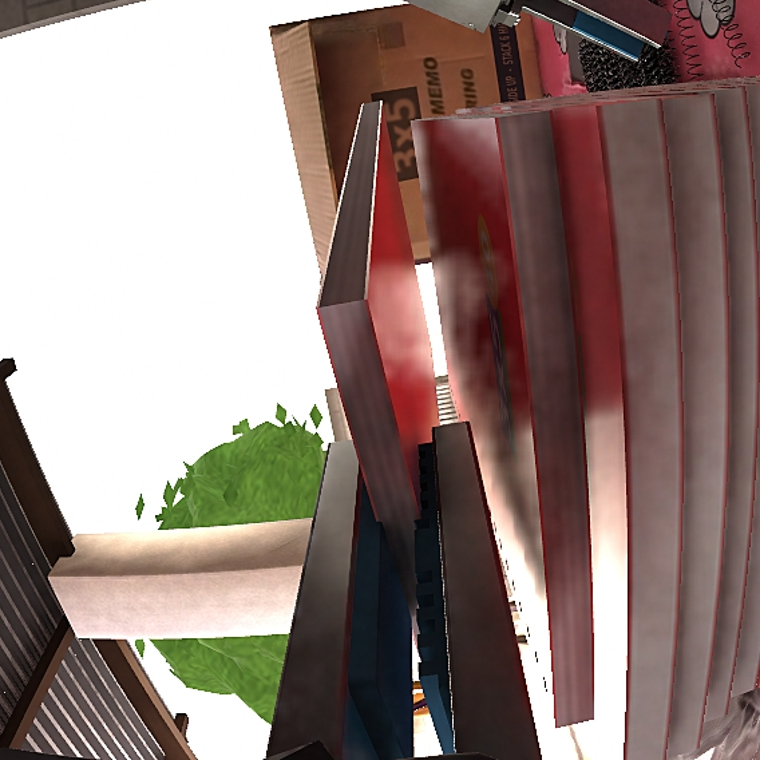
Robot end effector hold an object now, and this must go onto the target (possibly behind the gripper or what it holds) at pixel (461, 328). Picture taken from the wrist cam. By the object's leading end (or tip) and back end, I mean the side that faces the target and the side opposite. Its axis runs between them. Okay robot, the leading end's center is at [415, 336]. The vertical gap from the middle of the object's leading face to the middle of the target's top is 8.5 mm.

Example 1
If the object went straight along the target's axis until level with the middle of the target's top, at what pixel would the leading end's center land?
[455, 329]

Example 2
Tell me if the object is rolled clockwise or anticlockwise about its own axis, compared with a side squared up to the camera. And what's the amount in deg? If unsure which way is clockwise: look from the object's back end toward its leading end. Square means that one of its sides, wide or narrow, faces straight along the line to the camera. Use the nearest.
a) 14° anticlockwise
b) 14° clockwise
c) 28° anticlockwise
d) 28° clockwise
d

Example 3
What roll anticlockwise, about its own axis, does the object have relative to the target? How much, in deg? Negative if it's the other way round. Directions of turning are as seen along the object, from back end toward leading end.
-11

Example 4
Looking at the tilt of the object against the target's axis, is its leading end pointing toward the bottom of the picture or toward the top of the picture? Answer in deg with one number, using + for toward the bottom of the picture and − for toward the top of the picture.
-1

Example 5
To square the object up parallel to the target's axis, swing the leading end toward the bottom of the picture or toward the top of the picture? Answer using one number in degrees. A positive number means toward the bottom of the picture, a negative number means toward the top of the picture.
+1

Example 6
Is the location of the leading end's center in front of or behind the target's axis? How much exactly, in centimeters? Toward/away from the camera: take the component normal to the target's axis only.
Hard to tell from this view: probably between 1.00 cm behind and 2.30 cm behind. A closer look or another angle would help.

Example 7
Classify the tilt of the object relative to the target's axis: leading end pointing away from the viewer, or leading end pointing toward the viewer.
toward

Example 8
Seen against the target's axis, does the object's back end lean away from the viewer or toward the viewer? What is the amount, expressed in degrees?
5° away
